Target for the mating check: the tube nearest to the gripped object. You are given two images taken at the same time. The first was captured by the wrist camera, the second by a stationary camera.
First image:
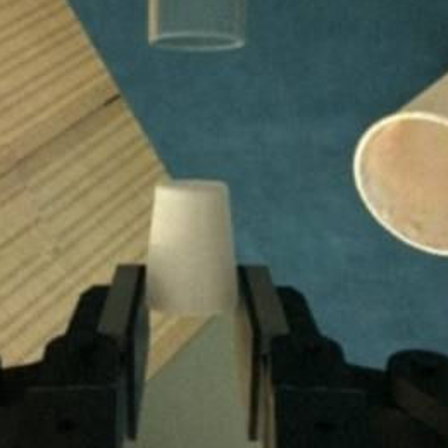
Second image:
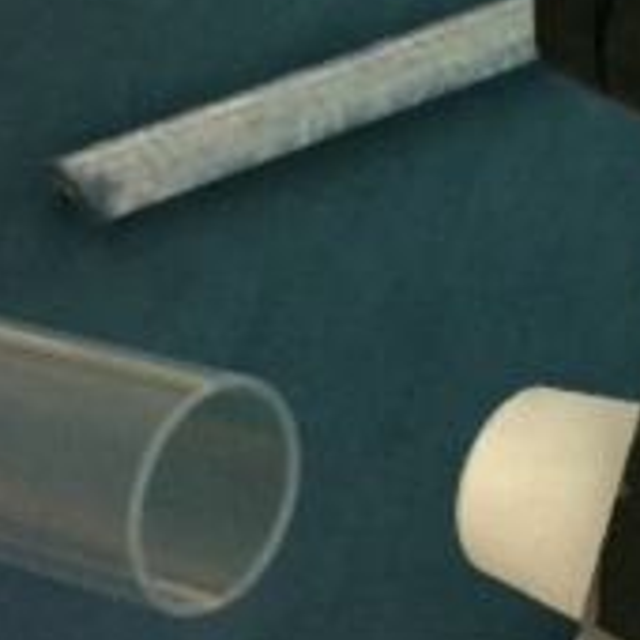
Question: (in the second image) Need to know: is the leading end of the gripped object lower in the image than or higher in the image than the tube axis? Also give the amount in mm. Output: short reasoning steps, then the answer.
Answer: Leading end at x=510, y=476, tube at x=222, y=496
Gap along the axis ≈ 29.8 mm
Pushed straight in, it lands at x=224, y=405
Its miss has a component of 89.1 px up in the image
Scale that way ≈ 11.89 px/mm
Offset = 89.1 / 11.89 = 7.5 mm
So: 7.5 mm higher

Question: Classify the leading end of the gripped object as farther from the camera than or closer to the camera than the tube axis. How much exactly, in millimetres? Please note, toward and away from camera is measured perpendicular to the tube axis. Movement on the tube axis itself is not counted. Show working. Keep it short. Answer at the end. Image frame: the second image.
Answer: The second image: leading end at x=510, y=476, tube at x=222, y=496
The first image: leading end at x=192, y=183, tube at x=196, y=44
Let g be the gap along the axis, d the offset away from the second image's camera, and s the offset downward in the second image
s ≈ -7.5 mm
In the second image it looks 21.1 mm out along the axis: 0.78 g + 0.63 d + 0.01 s = 21.1
In the first image it looks -0.6 mm across the axis (right is positive): 0.94 d - 0.34 s = -0.6
Solving: g = 29.9 mm, d = -3.4 mm
So: 3.4 mm closer
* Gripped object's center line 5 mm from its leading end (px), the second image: x=561, y=493
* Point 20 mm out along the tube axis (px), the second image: x=408, y=547
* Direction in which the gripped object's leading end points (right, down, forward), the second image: [-0.88, -0.20, 0.43]
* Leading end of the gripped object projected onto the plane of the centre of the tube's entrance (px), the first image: x=194, y=38

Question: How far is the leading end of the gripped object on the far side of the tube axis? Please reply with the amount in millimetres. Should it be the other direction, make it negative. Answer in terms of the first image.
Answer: -8.2

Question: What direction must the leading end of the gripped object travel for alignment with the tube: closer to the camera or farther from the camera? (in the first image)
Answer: Farther
